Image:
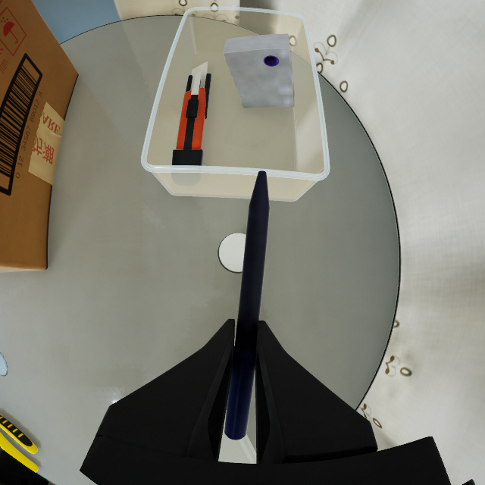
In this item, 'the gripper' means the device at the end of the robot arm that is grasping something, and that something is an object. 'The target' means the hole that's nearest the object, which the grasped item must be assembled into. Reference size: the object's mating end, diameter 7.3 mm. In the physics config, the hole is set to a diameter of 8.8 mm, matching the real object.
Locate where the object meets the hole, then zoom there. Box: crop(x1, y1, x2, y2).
crop(150, 20, 440, 310)
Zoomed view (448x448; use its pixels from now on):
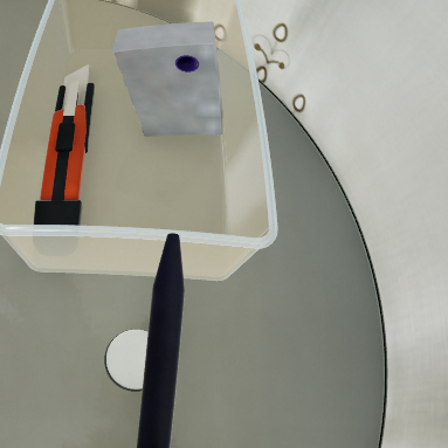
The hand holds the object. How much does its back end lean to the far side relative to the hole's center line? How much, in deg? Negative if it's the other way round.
+1
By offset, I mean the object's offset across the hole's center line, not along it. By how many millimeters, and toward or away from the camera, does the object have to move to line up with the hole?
4.1 mm away from the camera.
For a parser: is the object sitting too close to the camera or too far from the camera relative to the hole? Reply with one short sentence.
It is too close to the camera.
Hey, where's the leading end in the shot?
(173, 232)
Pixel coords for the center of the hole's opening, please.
(187, 63)
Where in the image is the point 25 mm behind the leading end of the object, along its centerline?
(166, 308)
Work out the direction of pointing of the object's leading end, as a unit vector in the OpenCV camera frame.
[0.10, -0.99, 0.12]
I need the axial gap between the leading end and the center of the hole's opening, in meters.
0.0874
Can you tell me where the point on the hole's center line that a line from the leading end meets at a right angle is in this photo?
(173, 238)
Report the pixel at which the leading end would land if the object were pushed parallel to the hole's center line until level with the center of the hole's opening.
(187, 57)
